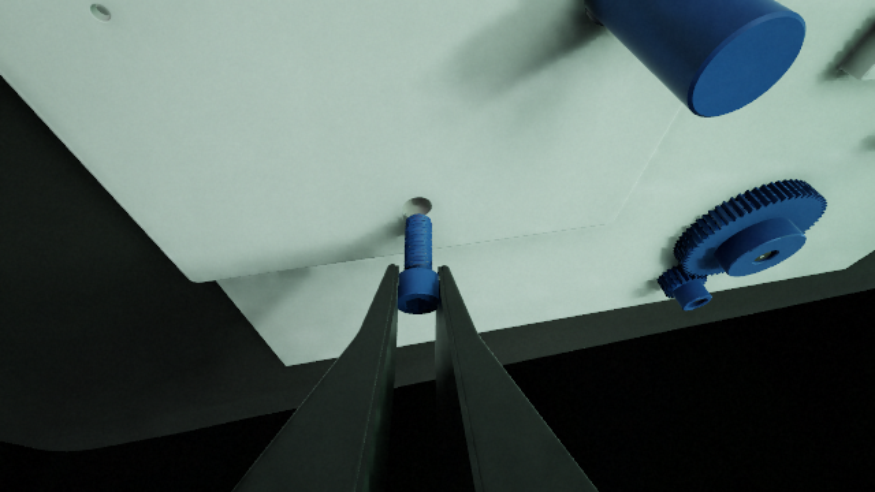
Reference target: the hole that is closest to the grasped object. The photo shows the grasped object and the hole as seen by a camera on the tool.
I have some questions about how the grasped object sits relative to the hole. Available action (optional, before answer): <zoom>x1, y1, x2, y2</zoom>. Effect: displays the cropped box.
<zoom>370, 170, 510, 310</zoom>
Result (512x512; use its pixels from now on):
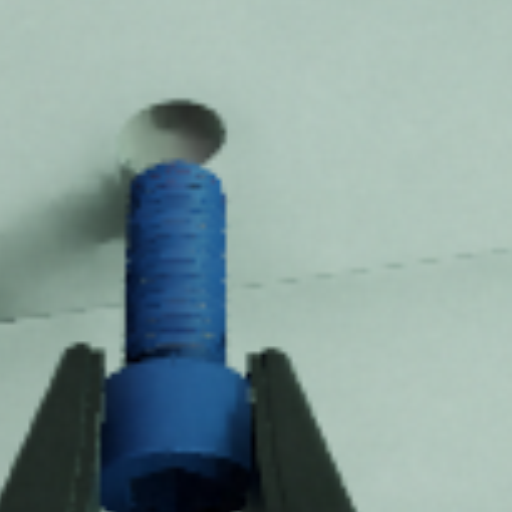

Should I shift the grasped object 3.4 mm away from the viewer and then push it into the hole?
No. That move goes the wrong way. Tilt the grasped object's back end 9° to the right, pivoting on its leading end. Move the grasped object 3.4 mm toward the viewer. Then slide it straight in.

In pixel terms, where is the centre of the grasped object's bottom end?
(177,191)

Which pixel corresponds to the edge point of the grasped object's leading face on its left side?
(128,195)

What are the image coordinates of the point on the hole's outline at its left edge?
(117,152)

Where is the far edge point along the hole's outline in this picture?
(178,175)

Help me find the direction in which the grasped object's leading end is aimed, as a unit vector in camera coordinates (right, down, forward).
[-0.03, -0.82, 0.57]

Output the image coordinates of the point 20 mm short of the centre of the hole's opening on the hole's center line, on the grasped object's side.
(213,332)

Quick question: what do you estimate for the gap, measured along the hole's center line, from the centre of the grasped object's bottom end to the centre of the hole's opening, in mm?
2.7 mm

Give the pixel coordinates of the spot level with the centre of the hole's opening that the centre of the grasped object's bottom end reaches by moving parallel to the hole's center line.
(172,168)

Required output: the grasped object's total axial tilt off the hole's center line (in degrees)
9°
